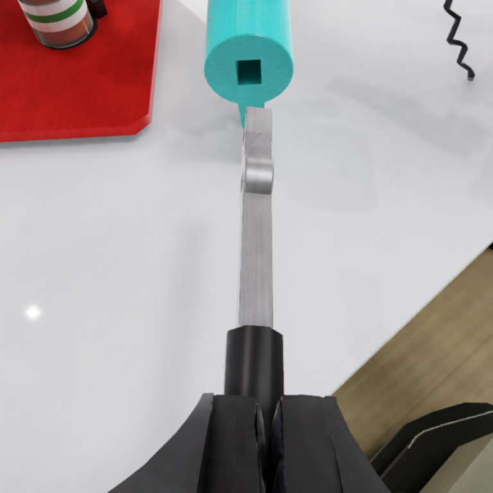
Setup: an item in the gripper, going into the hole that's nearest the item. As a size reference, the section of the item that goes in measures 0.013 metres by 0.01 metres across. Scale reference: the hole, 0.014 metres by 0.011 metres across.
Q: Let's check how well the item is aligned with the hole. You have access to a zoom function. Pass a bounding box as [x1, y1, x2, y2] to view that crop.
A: [120, 0, 380, 260]
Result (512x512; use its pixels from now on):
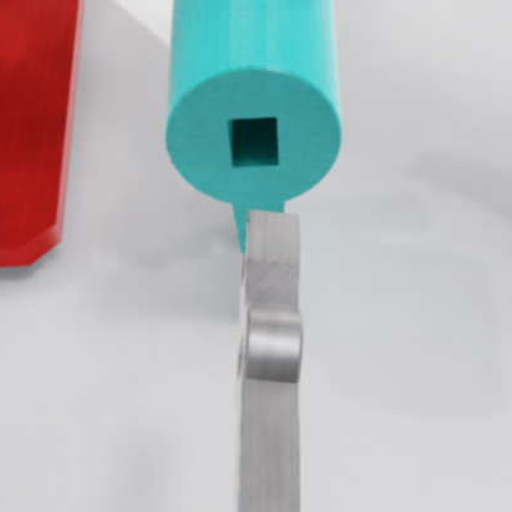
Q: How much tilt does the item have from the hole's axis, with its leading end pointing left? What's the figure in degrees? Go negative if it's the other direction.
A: -1
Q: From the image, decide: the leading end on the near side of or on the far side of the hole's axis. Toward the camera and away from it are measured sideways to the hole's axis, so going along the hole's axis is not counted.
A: near side
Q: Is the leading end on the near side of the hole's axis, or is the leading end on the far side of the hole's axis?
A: near side
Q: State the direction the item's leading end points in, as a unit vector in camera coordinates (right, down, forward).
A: [0.02, -0.82, 0.57]
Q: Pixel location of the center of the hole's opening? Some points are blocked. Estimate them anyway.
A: (253, 143)
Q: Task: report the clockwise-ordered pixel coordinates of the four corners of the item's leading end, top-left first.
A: (248, 208), (299, 213), (289, 262), (241, 257)
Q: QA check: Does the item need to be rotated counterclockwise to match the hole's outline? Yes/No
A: Yes
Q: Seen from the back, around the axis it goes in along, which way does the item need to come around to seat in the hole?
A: Counterclockwise
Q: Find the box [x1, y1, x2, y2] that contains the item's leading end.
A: [241, 208, 299, 262]
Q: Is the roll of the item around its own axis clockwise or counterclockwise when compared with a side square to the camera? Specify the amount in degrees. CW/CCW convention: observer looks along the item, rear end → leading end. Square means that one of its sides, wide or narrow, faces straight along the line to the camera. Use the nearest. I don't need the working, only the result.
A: 7 deg clockwise
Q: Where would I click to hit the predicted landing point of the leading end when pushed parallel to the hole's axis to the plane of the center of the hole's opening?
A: (267, 108)
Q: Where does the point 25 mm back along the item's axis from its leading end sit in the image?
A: (268, 326)
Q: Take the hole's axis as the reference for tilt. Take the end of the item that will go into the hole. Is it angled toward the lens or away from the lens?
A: Away from the lens
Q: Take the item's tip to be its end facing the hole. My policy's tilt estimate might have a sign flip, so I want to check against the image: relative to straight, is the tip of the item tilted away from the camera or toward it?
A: The tip is tilted away from the camera.
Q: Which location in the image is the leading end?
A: (269, 236)
